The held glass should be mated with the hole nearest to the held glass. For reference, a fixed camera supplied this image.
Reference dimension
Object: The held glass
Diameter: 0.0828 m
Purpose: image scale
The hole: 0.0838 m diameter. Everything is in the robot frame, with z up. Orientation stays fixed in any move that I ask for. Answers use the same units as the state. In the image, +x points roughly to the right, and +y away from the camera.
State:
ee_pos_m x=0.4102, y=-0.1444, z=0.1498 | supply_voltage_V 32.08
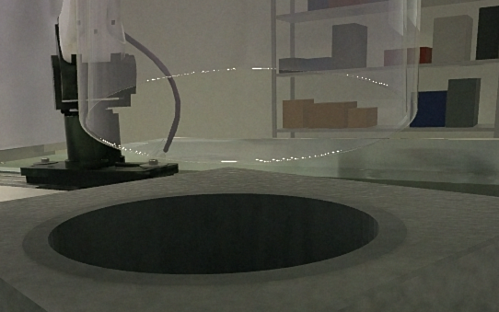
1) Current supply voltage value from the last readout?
32.08 V

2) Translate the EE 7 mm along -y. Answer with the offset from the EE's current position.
x=0.0000, y=-0.0070, z=0.0000

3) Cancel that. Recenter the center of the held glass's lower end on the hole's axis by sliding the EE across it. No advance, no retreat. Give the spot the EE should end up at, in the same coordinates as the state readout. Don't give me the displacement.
x=0.4013, y=-0.1485, z=0.1498
